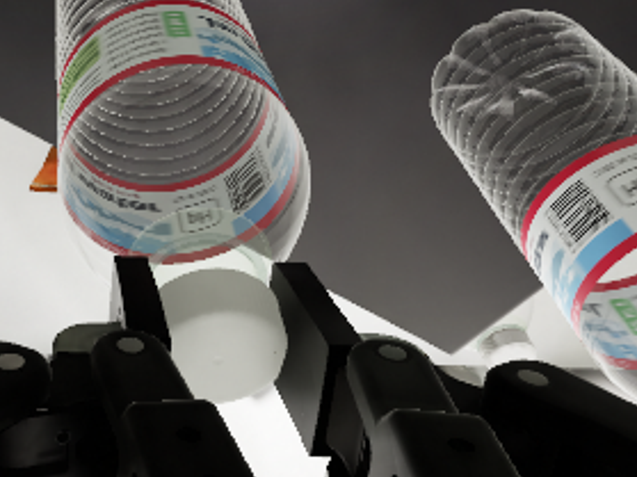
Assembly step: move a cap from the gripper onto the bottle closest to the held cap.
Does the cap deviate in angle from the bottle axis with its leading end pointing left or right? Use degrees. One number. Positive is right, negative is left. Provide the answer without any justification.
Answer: -0.1
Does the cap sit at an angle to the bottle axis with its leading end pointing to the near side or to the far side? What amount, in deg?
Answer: 0.4 degrees to the far side
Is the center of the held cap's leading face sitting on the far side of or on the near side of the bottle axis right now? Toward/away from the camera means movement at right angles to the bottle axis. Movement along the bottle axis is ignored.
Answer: Near side
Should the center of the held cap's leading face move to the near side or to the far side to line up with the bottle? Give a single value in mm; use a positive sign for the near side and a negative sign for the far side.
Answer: -3
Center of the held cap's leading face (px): [209, 320]
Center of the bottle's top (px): [202, 288]
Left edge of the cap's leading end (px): [142, 332]
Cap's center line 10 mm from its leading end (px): [216, 356]
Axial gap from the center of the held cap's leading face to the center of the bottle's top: 13 mm
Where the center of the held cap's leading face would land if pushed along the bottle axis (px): [200, 276]
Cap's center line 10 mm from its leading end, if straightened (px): [216, 356]
